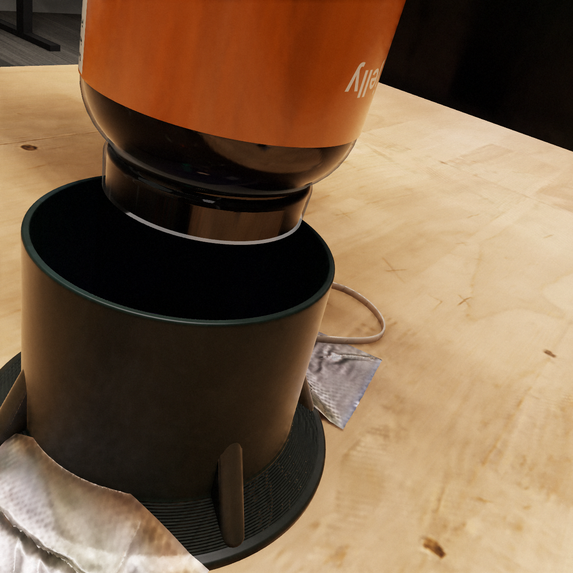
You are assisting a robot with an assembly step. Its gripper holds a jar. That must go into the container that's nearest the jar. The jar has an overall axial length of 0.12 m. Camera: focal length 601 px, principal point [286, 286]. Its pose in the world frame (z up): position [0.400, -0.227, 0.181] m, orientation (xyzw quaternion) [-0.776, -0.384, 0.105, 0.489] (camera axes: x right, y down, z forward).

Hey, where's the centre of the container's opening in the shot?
[187, 234]

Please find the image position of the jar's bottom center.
[205, 195]

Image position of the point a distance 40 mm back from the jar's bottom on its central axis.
[232, 48]

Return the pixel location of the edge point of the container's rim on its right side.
[328, 257]

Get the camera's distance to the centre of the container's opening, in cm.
16.0 cm

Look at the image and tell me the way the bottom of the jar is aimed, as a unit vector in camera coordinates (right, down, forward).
[-0.23, 0.84, 0.50]

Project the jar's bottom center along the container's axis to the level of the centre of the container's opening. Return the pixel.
[203, 210]

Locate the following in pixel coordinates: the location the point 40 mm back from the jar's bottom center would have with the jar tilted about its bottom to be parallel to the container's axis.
[229, 47]

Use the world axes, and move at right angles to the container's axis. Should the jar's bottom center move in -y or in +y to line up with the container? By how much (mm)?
-y, 13.2 mm

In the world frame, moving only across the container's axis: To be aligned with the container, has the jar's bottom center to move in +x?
yes

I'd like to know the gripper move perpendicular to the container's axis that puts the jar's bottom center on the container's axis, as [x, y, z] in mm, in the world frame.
[10.3, -13.2, 0.0]

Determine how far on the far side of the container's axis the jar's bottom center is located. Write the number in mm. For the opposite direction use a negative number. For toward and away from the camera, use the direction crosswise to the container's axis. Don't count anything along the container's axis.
16.4

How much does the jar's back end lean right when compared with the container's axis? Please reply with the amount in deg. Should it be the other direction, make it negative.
1.2

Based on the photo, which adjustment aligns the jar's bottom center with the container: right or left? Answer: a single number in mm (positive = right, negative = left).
-3.2

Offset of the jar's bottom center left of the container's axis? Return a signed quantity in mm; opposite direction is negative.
-3.2

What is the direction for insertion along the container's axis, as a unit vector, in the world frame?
[0.00, 0.00, -1.00]
